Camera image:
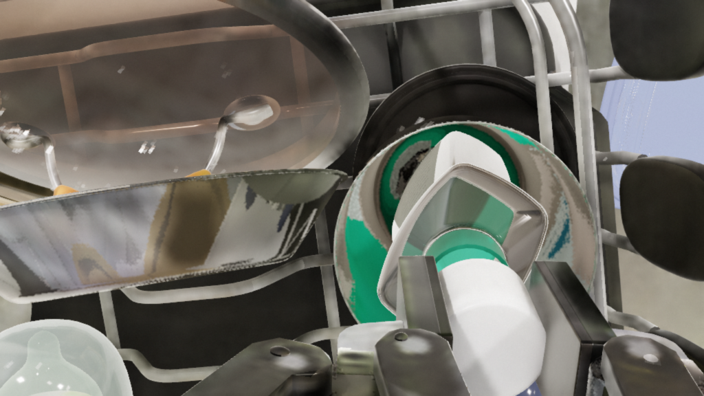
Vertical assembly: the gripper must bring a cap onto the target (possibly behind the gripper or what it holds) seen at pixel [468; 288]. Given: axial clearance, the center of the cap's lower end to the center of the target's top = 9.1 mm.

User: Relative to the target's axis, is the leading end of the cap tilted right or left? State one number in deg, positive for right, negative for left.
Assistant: -3
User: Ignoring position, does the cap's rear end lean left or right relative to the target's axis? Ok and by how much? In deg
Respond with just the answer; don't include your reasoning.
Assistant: right, 3°
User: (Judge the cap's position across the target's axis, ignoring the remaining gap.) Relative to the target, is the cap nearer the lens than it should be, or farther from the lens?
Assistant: Farther
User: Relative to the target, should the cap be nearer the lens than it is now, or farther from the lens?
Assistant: Nearer
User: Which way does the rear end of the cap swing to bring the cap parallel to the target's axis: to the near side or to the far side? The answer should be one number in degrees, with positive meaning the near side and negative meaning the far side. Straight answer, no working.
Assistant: 13
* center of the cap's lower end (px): (473, 307)
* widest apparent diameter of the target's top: 91 px
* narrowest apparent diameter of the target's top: 87 px
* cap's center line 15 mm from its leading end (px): (486, 346)
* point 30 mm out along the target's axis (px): (478, 333)
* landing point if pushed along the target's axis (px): (471, 294)
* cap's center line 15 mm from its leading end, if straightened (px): (478, 331)
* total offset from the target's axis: 1.6 mm
